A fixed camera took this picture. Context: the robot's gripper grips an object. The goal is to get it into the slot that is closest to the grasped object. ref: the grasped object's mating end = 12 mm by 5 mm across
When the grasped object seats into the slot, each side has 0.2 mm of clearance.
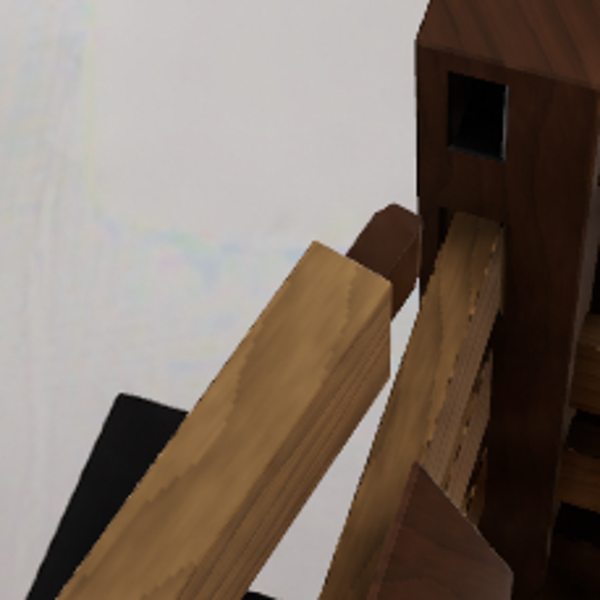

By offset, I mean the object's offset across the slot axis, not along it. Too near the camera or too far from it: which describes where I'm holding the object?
Too near the camera.
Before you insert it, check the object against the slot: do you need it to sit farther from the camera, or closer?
Farther
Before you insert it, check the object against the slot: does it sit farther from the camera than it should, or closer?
Closer
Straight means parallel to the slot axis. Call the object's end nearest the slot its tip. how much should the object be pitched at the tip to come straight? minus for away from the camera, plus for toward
-2.4°
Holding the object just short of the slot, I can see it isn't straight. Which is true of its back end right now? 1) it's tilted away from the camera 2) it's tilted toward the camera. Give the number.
1
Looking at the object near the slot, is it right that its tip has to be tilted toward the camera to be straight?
No
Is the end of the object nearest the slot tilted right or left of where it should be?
right
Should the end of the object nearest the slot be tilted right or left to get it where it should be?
left
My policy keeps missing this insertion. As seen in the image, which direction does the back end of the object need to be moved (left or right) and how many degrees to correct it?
Right, 13.7 degrees
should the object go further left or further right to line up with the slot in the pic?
further right
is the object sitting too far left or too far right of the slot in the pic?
too far left
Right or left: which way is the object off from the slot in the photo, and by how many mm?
Left, 2.8 mm
